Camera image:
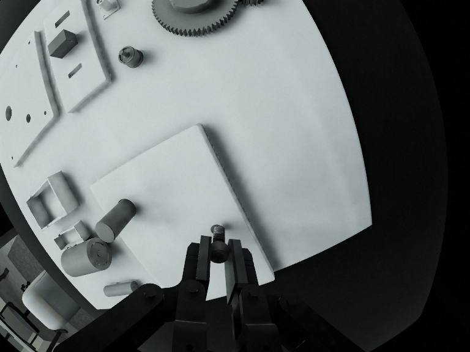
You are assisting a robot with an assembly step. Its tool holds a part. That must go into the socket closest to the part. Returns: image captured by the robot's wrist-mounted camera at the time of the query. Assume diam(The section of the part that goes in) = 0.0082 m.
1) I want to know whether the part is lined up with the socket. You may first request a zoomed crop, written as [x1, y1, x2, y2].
[160, 190, 260, 290]
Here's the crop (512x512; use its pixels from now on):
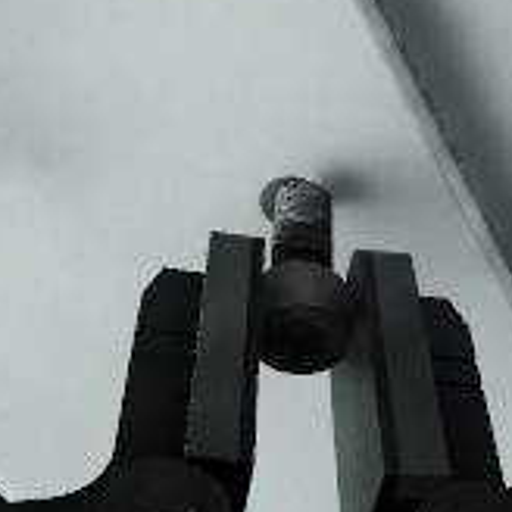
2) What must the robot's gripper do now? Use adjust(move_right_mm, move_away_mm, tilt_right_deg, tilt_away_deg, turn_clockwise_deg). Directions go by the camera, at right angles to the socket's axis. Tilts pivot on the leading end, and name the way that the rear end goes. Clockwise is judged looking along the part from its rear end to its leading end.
adjust(-1.9, 3.5, -2, -5, 0)
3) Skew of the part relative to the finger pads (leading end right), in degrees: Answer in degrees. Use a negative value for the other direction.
+2
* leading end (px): (303, 201)
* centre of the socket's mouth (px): (290, 203)
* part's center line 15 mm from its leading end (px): (301, 270)
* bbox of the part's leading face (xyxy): [275, 178, 332, 223]
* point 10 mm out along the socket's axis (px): (287, 241)
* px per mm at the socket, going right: 6.8
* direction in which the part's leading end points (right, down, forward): [-0.05, -0.38, 0.92]
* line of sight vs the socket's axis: 33°
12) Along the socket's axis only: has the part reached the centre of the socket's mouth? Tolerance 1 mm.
no
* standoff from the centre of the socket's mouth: 5 mm
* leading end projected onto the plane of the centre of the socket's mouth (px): (305, 184)
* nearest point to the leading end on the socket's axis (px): (289, 220)
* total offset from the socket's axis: 4 mm
